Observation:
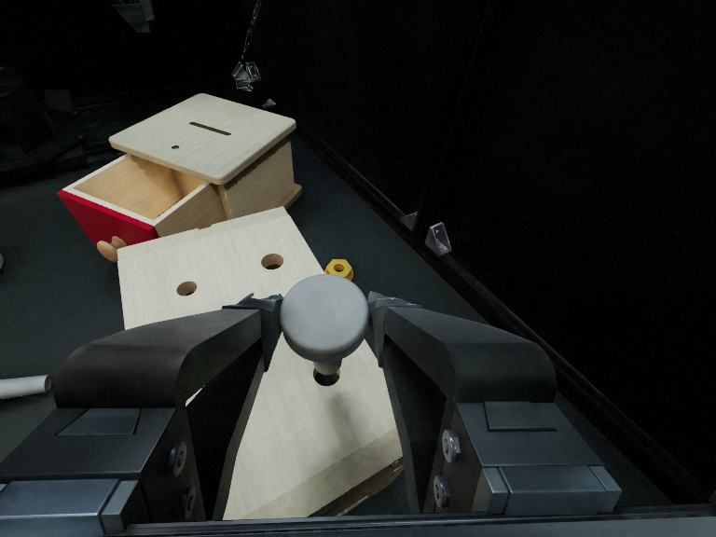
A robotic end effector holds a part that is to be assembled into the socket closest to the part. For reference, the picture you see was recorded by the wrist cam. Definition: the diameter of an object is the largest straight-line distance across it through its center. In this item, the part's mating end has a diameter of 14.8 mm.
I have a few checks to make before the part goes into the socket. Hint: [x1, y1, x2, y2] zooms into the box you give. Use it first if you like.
[260, 250, 430, 420]
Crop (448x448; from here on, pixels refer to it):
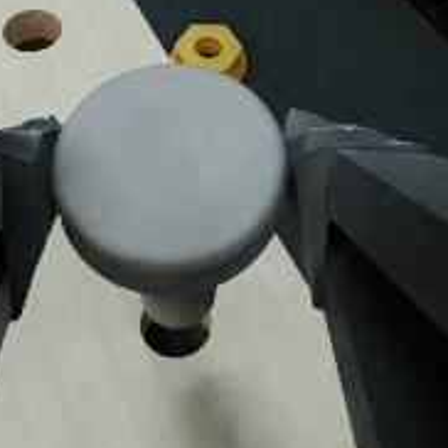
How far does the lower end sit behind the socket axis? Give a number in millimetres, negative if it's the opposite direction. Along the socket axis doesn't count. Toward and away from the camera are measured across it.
-4
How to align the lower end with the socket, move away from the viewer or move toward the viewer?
away
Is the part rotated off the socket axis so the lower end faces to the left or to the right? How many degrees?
1 degree right
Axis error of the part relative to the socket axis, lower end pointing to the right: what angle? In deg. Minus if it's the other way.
+1
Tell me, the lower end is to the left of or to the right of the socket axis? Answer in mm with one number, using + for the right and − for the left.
0
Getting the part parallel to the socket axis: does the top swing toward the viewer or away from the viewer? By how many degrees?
5 degrees away
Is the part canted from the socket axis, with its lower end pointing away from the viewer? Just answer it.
yes
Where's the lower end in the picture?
(178, 292)
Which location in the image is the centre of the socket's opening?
(176, 322)
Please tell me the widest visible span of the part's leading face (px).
76
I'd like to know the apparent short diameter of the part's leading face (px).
72
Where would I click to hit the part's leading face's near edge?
(178, 329)
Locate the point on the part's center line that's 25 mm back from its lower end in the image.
(175, 240)
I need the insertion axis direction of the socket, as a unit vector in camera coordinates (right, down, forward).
[-0.08, 0.66, 0.75]
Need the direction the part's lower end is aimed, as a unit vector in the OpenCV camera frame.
[-0.05, 0.58, 0.81]
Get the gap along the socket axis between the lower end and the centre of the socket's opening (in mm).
24
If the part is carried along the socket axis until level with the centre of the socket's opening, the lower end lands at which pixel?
(177, 341)
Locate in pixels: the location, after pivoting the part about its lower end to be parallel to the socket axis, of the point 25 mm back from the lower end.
(179, 227)
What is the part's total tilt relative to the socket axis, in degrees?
6
